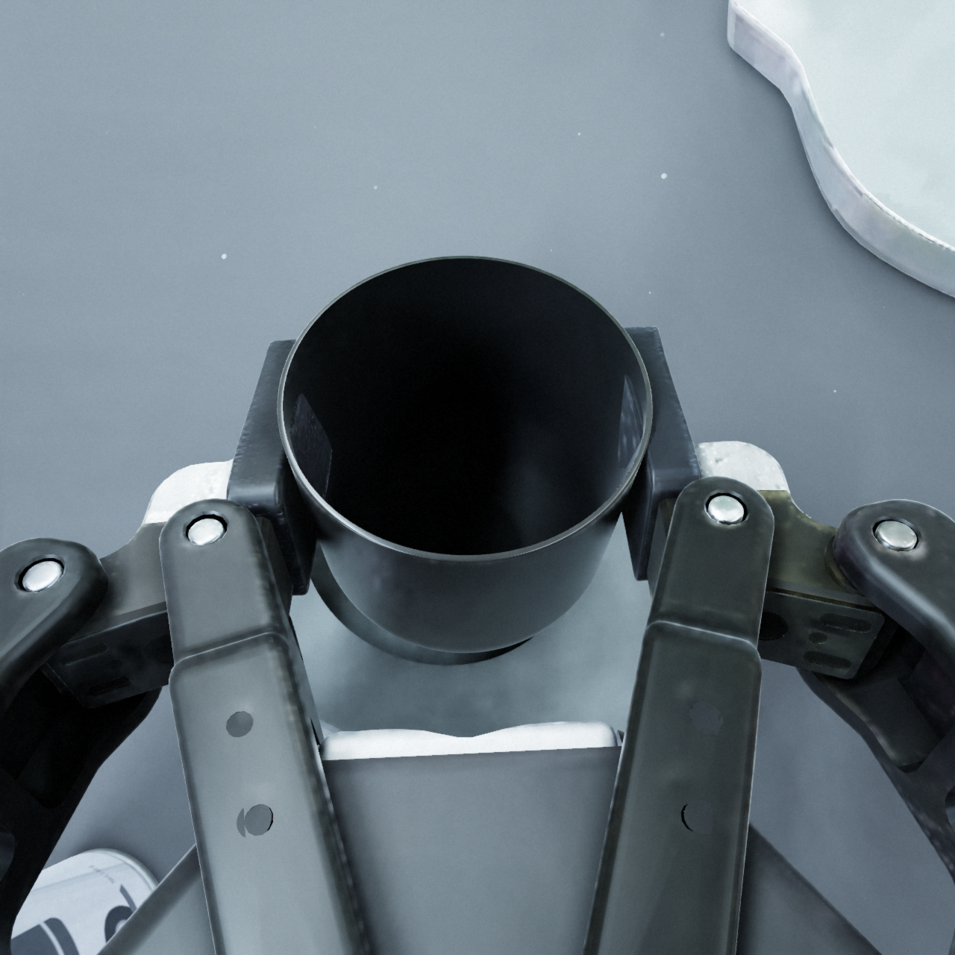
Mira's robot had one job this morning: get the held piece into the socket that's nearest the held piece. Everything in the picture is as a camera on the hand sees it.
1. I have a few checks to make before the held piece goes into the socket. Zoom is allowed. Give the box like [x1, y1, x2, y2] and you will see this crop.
[200, 300, 760, 860]
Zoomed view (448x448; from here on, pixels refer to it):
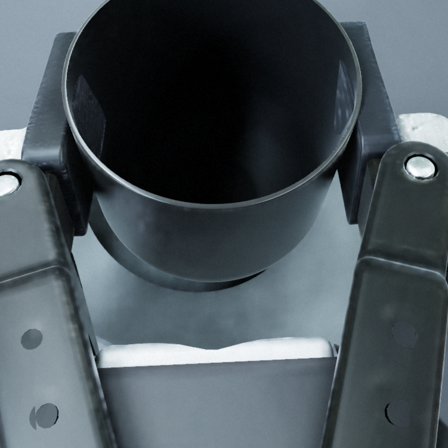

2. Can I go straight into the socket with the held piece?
No. Tilt the held piece's back end 9° right, pivoting on its leading end. Shift the held piece 5.4 mm left and 5.5 mm away from the camera. Then guide it straight in.

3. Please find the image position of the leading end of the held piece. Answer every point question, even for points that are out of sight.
(211, 199)

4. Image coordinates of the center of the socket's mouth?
(195, 181)

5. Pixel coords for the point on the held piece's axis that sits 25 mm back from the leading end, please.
(211, 150)

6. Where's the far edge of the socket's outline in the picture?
(226, 93)

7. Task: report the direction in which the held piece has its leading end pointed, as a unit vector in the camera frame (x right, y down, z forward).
[-0.02, 0.50, 0.86]

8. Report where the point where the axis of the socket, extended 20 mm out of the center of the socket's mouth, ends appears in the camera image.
(206, 145)

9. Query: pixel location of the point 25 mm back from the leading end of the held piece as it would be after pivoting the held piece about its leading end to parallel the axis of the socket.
(228, 154)

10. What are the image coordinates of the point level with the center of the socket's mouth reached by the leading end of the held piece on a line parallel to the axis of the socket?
(208, 206)
